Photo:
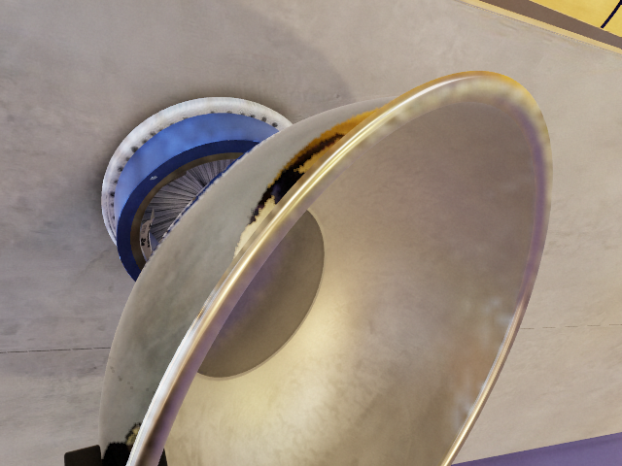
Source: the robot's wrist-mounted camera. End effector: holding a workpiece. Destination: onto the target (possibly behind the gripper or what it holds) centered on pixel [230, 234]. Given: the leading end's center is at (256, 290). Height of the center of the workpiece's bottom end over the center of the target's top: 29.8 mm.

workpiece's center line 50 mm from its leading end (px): (347, 350)
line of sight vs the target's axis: 39°
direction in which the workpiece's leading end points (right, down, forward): [-0.71, -0.35, 0.61]
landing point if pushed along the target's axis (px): (240, 245)
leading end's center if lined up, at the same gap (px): (245, 279)
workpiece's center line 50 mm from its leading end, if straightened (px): (292, 389)
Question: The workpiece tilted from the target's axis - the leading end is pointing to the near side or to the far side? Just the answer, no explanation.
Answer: far side
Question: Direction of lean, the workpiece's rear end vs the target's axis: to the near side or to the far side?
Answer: near side
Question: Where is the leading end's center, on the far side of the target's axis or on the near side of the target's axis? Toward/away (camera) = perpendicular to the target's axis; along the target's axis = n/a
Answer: far side
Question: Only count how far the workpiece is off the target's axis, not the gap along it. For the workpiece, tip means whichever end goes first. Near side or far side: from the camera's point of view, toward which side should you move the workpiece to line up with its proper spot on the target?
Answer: Near side
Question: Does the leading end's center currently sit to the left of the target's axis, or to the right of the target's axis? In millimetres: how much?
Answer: right, 2.7 mm
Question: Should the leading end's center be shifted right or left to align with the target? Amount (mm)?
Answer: left, 2.7 mm
